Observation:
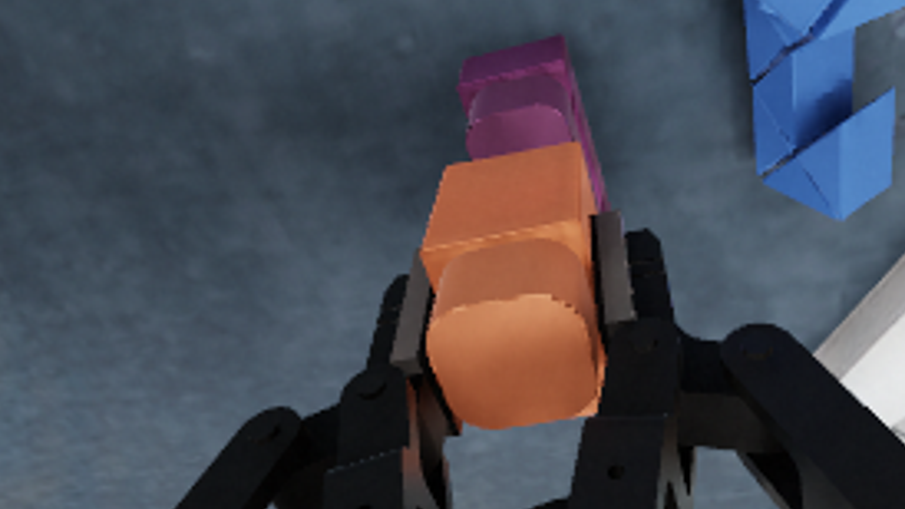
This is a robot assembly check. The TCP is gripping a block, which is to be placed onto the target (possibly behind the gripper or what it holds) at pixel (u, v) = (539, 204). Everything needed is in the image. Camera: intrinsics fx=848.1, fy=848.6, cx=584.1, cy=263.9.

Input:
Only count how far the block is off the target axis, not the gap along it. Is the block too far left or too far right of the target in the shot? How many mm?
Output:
Right, 1.7 mm
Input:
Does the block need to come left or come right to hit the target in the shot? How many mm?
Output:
Left, 1.7 mm
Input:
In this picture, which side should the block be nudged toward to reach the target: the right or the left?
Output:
It should be nudged toward the left.
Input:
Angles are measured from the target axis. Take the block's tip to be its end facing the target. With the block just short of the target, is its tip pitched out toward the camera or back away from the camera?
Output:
Back away from the camera
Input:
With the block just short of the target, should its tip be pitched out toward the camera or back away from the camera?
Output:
Out toward the camera
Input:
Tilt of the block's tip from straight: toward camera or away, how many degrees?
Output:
Away, 5°
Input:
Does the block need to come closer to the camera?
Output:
No.
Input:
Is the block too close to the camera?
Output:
Yes.
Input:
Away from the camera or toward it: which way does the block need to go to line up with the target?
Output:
away
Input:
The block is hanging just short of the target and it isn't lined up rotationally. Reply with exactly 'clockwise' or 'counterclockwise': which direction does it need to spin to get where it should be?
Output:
counterclockwise
